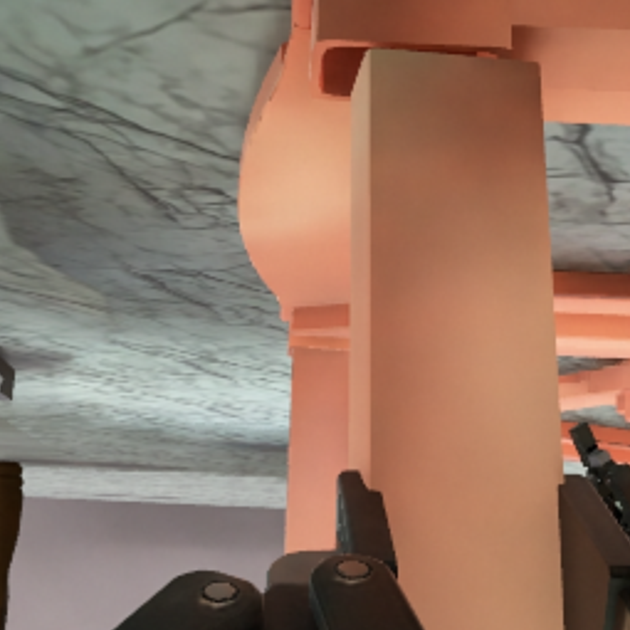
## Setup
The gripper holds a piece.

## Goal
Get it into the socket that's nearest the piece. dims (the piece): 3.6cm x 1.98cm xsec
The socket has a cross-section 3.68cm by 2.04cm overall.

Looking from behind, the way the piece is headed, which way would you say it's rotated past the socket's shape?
Clockwise.

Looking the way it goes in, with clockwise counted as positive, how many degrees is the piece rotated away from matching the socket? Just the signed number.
+6

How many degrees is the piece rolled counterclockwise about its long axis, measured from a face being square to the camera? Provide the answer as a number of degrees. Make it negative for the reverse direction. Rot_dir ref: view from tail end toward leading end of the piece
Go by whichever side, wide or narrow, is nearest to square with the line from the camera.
-17

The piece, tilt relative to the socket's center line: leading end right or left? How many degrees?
1 deg left

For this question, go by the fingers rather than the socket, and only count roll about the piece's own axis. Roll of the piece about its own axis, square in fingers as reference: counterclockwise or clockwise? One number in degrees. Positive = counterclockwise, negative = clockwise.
-7

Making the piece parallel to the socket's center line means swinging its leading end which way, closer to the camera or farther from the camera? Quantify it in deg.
1 deg closer

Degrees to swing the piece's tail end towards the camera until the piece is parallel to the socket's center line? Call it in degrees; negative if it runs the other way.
-1

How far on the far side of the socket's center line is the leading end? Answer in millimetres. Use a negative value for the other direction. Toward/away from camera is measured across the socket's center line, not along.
-0.7

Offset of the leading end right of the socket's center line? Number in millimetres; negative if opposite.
+7.6
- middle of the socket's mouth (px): (405, 74)
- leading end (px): (442, 81)
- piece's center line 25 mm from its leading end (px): (444, 190)
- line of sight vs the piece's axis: 59 deg
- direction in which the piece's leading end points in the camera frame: [0.03, -0.96, 0.26]
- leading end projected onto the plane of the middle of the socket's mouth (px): (442, 71)
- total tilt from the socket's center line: 2 deg
